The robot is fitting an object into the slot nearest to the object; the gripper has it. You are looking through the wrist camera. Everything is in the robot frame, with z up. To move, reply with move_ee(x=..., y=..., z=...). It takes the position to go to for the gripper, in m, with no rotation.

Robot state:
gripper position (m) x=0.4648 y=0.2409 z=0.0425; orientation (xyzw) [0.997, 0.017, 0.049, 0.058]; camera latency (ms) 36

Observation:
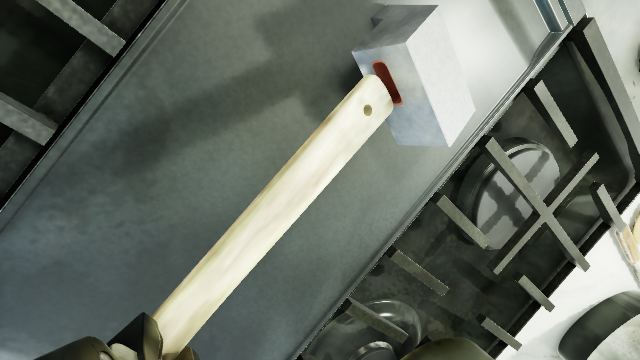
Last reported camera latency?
36 ms
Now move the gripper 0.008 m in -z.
move_ee(x=0.4648, y=0.2409, z=0.0345)
